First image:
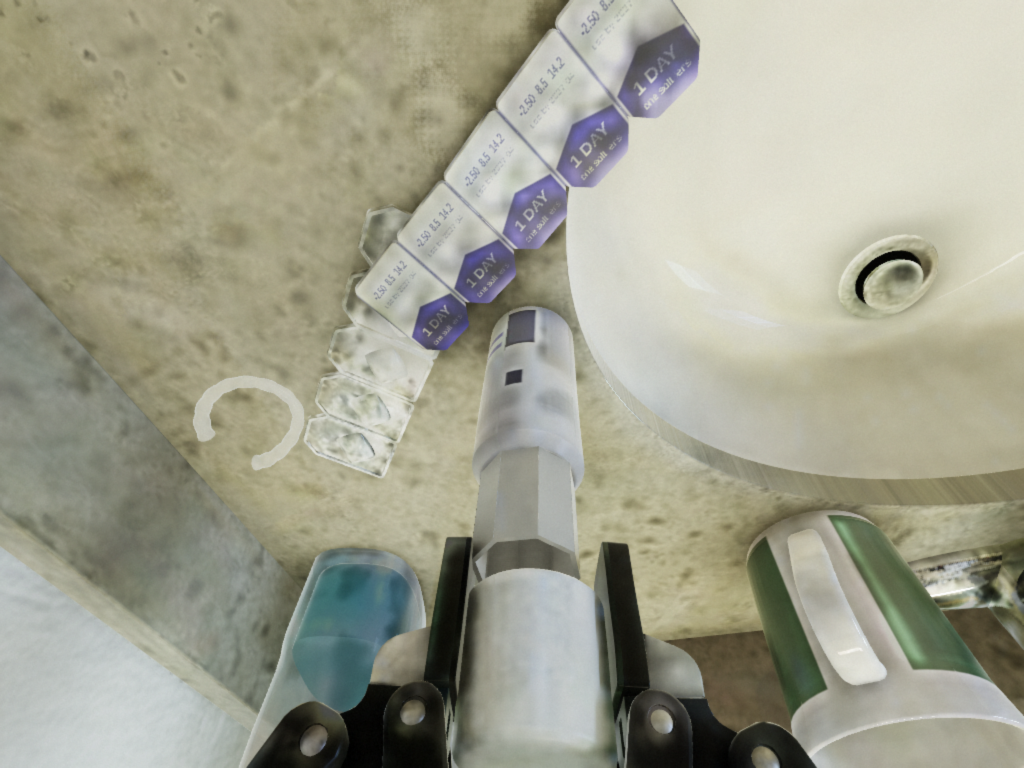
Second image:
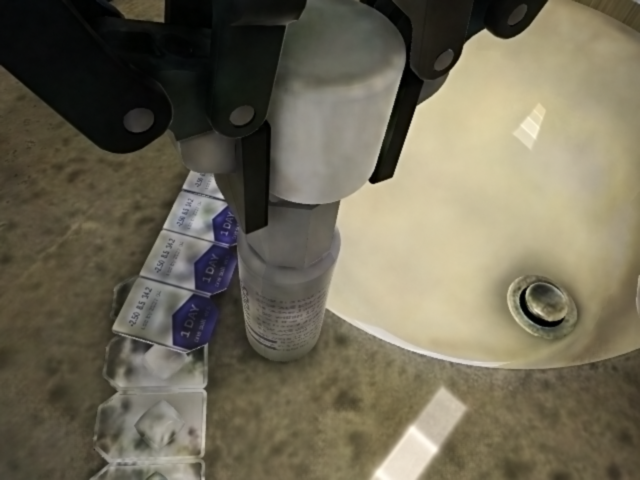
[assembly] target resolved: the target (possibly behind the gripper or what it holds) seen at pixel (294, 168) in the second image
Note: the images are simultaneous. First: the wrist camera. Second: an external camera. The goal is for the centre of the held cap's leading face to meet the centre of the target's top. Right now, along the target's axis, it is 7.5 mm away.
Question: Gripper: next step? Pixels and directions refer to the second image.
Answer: Move the held cap 4.1 mm to the left and 1.6 mm away from the viewer. Then slide it straight on.
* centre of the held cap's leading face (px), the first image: [534, 603]
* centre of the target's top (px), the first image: [525, 570]
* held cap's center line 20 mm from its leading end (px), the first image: [532, 684]
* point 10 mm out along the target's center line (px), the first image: [524, 604]
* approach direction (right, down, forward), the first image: [0.05, -0.59, 0.81]
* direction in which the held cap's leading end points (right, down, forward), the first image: [0.05, -0.60, 0.80]
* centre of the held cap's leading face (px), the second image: [310, 156]
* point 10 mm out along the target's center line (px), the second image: [296, 144]
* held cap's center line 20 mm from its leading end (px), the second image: [316, 99]
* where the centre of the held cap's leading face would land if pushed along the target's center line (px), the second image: [308, 174]
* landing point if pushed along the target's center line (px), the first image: [534, 578]
